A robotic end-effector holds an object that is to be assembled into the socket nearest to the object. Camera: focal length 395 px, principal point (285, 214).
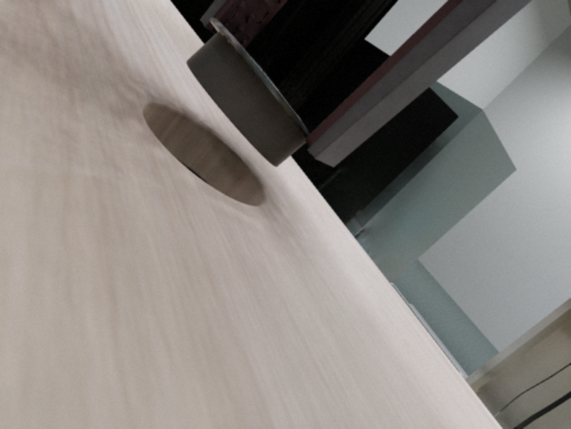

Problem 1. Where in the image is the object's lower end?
(233, 116)
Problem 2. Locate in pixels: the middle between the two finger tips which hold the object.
(269, 92)
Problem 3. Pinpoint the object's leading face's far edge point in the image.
(236, 112)
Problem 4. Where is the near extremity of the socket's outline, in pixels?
(194, 173)
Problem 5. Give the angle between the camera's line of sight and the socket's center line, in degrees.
74 deg
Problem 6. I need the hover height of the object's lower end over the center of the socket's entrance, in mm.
12 mm
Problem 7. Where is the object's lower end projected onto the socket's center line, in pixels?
(233, 124)
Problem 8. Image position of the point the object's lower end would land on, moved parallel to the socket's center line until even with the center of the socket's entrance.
(211, 143)
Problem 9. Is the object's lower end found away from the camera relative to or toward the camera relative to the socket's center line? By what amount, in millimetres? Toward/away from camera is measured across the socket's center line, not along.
Away, 10 mm
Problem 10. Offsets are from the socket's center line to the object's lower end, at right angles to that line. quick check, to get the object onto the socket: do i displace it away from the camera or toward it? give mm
toward the camera, 10 mm
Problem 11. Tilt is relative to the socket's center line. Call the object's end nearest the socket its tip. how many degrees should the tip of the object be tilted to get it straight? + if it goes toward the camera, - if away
-6°
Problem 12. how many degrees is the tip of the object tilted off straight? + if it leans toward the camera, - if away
+6°
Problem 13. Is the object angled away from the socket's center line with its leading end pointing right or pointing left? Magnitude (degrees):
Left, 9 deg
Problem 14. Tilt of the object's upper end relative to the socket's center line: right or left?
Right
